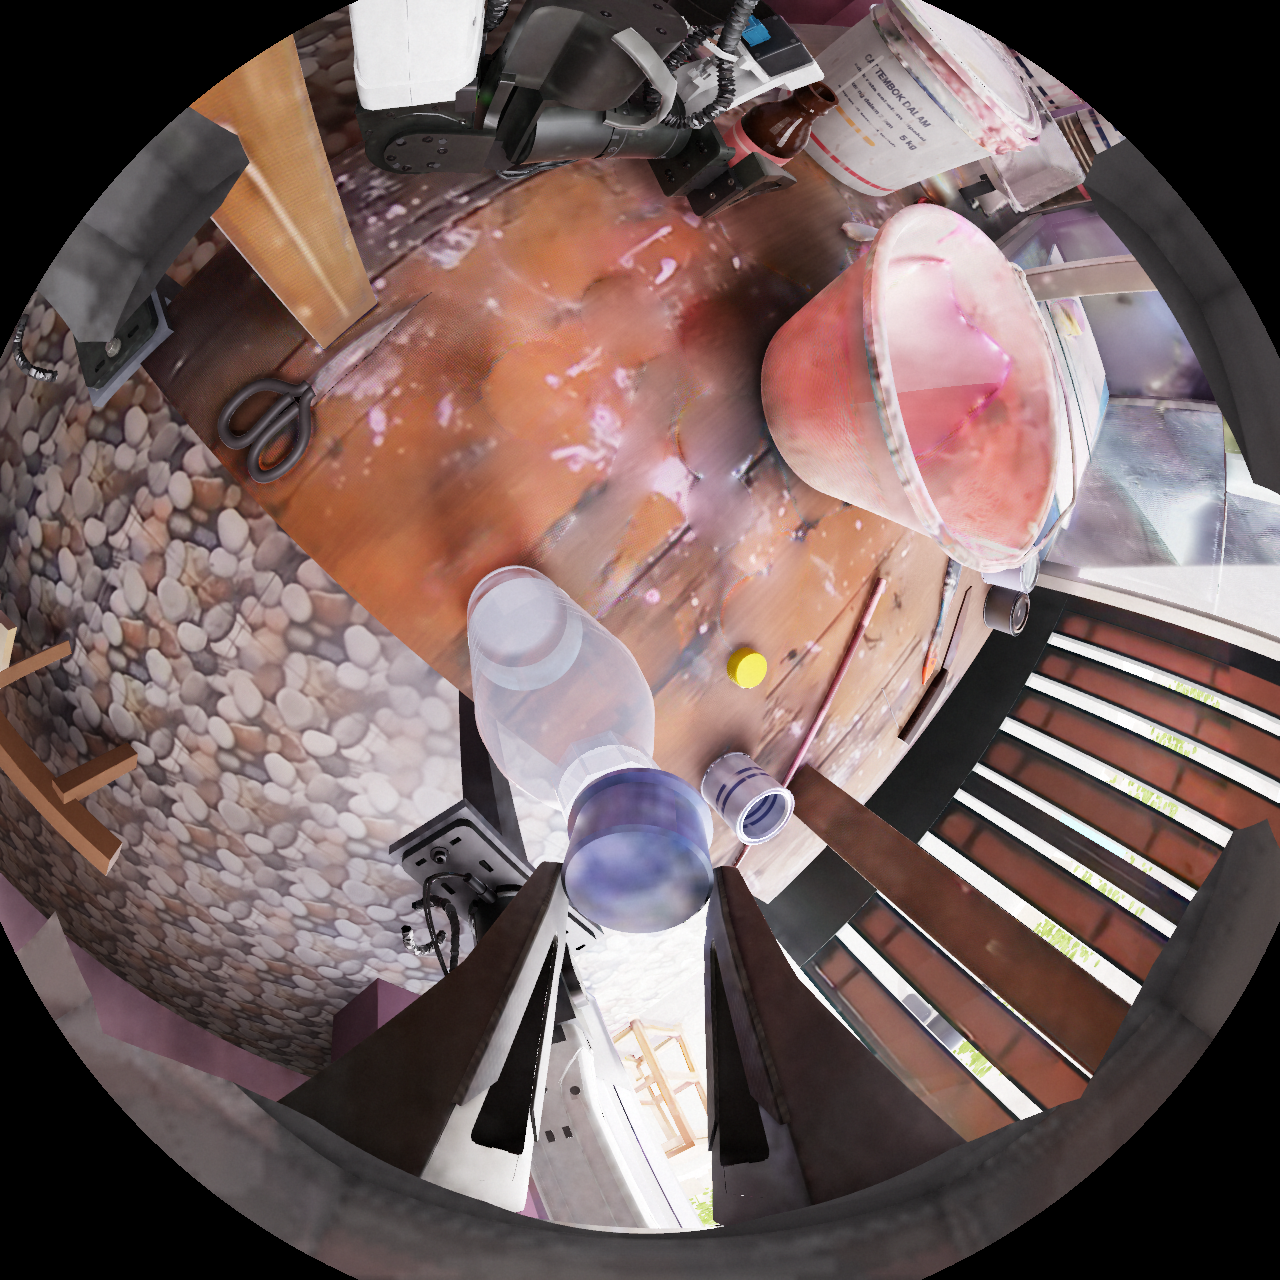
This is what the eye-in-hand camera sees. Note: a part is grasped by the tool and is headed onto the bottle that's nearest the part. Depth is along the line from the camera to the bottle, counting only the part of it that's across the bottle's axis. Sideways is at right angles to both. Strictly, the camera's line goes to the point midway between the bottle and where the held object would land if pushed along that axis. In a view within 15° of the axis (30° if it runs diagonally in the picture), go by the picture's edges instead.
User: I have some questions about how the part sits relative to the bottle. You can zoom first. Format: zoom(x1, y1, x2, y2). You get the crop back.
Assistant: zoom(480, 690, 760, 970)
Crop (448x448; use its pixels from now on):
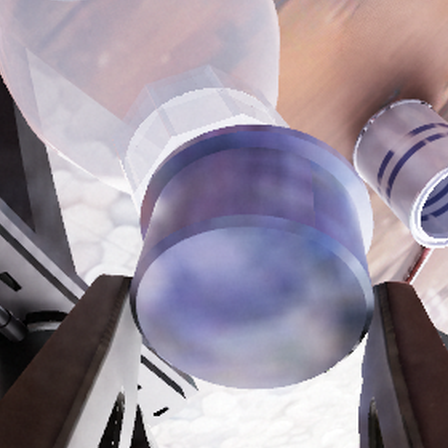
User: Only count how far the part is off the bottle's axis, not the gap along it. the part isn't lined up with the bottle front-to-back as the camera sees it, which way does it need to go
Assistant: forward, toward the camera
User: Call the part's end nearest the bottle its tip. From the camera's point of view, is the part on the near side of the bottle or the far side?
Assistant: The far side.
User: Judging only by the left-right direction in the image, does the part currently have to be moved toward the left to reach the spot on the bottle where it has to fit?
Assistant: Yes
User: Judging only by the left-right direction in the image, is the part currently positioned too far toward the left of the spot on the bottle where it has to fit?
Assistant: No
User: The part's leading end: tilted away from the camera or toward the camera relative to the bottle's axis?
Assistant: away
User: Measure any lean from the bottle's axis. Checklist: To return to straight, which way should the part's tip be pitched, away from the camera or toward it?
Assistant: The tip should be pitched 12° toward the camera.
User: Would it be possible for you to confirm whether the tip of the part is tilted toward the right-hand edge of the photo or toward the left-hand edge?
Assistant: It is tilted toward the right-hand edge.
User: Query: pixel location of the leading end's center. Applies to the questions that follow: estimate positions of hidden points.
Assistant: [256, 222]
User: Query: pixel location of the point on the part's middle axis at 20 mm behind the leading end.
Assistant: [250, 316]
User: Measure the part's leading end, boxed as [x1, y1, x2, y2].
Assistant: [142, 124, 371, 306]
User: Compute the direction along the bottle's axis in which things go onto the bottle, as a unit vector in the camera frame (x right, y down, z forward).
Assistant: [-0.35, -0.27, 0.90]
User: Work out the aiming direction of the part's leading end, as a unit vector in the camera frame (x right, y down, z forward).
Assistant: [0.03, -0.23, 0.97]
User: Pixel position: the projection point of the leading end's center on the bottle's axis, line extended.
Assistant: [240, 222]
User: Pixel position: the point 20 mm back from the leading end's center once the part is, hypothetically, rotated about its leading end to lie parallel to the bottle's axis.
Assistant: [313, 314]
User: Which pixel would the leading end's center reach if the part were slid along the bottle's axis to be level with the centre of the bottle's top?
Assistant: [239, 194]
